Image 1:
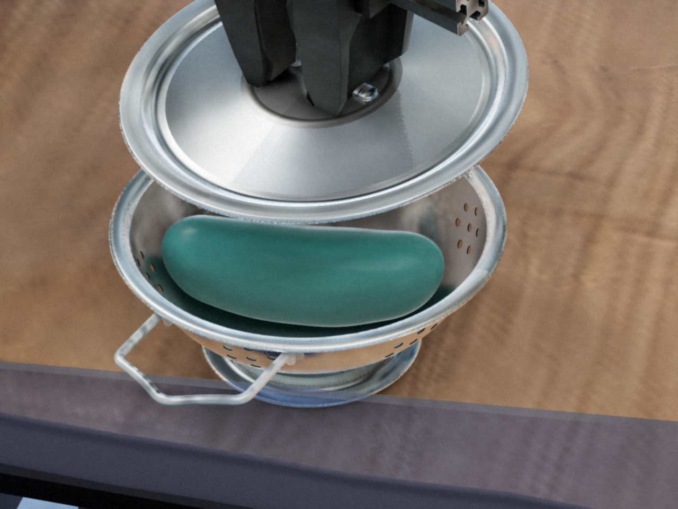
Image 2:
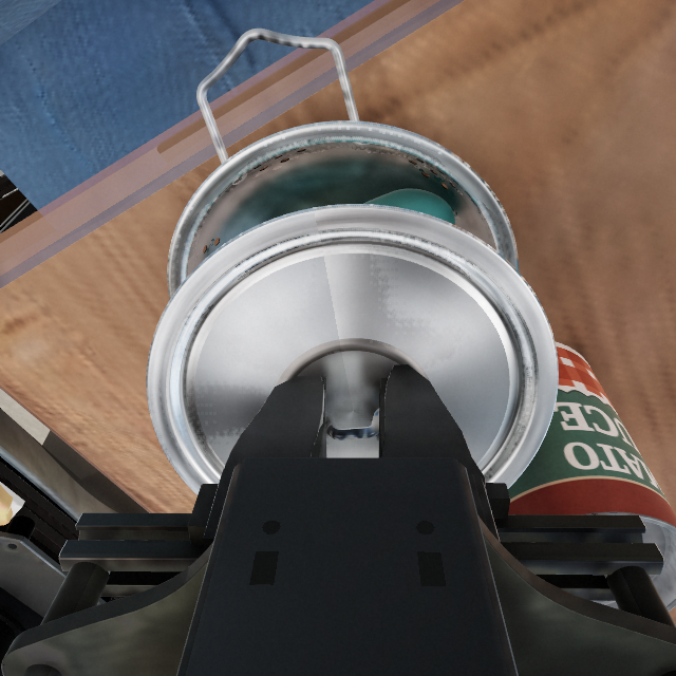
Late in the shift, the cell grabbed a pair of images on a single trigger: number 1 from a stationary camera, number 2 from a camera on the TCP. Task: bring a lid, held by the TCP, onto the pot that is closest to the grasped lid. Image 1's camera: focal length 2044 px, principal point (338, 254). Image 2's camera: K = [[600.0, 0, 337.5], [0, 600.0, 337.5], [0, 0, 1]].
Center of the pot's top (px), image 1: (308, 218)
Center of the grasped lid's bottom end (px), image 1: (323, 89)
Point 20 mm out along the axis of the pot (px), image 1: (306, 153)
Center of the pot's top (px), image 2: (343, 300)
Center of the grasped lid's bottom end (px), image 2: (352, 400)
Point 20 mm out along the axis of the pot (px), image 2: (345, 340)
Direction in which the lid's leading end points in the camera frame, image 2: [-0.02, -0.47, 0.88]
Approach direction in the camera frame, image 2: [-0.02, -0.59, 0.81]
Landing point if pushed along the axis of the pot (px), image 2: (347, 322)
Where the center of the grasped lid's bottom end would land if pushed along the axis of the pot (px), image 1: (325, 203)

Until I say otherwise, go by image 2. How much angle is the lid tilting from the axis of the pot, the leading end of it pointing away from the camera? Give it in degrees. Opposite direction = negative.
8

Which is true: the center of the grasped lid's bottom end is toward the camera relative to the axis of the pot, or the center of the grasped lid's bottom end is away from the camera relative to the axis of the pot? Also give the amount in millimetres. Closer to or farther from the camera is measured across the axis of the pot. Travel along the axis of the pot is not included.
Away, 8 mm
